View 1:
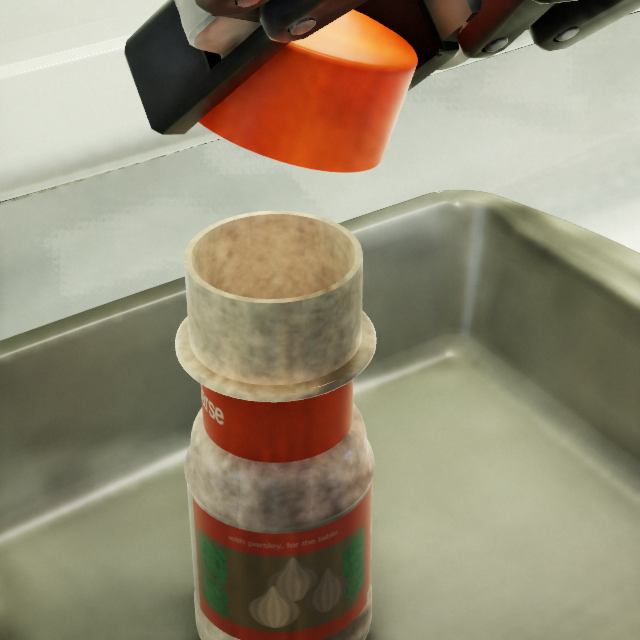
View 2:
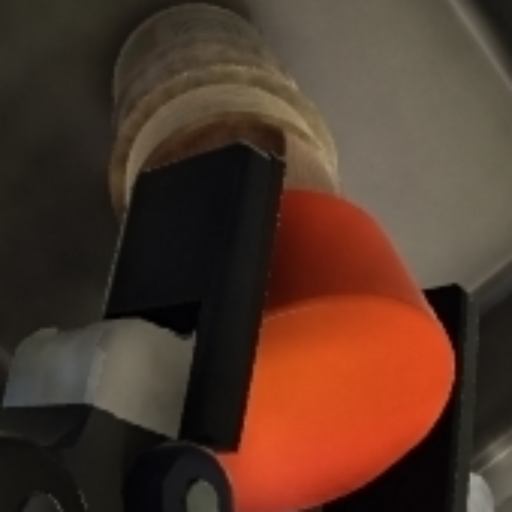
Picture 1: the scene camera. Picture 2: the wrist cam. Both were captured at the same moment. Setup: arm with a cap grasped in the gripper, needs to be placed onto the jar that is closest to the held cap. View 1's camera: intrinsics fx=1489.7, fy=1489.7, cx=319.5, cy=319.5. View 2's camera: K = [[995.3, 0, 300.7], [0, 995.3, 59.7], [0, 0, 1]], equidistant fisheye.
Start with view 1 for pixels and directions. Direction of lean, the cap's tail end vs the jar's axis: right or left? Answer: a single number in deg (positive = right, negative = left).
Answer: +19
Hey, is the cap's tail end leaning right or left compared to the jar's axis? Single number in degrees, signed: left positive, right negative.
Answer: -19
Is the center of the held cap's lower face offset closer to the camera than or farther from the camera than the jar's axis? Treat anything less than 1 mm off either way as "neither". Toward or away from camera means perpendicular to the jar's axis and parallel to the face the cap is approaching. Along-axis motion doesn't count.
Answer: neither
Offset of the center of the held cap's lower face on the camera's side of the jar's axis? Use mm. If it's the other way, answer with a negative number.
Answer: +1
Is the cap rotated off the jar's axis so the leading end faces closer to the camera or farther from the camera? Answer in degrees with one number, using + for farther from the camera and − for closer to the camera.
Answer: -7
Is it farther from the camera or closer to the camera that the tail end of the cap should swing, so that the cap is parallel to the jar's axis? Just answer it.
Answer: Closer
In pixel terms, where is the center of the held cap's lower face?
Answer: (281, 124)
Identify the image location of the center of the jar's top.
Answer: (273, 253)
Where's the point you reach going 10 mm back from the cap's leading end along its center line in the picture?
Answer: (296, 79)
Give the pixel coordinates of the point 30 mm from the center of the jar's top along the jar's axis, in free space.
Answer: (269, 128)
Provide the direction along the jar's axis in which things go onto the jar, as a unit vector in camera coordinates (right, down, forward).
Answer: [0.01, 0.82, 0.57]
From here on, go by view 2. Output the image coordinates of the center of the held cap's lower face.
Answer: (256, 307)
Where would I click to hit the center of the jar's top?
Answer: (236, 218)
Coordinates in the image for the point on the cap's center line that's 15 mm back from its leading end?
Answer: (286, 381)
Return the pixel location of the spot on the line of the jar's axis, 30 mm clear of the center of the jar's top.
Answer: (256, 289)
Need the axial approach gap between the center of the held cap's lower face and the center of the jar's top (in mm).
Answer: 31
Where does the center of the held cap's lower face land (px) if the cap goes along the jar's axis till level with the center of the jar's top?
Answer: (235, 231)
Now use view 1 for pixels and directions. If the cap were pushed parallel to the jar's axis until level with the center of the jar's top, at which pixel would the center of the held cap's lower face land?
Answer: (284, 254)
